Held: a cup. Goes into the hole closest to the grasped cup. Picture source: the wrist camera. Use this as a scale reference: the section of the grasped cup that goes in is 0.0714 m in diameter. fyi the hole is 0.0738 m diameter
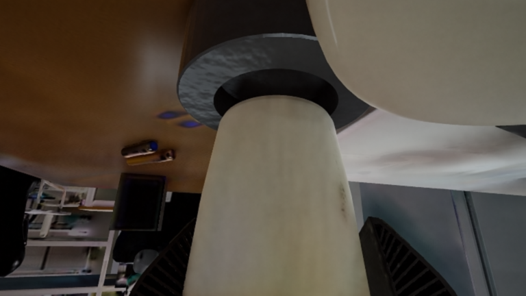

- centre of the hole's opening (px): (275, 107)
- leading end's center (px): (275, 125)
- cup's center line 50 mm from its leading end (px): (275, 208)
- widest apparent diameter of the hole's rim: 125 px
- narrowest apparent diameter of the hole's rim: 63 px
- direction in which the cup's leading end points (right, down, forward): [0.03, -0.91, 0.41]
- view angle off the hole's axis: 61°
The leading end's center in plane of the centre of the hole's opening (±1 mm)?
no
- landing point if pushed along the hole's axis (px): (275, 111)
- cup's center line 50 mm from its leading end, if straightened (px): (275, 209)
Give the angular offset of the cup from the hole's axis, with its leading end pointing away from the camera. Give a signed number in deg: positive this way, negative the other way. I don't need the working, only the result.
5
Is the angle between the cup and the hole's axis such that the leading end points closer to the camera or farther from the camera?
farther
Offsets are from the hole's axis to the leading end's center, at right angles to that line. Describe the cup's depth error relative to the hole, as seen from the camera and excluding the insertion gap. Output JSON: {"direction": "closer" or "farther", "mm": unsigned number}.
{"direction": "farther", "mm": 4.6}
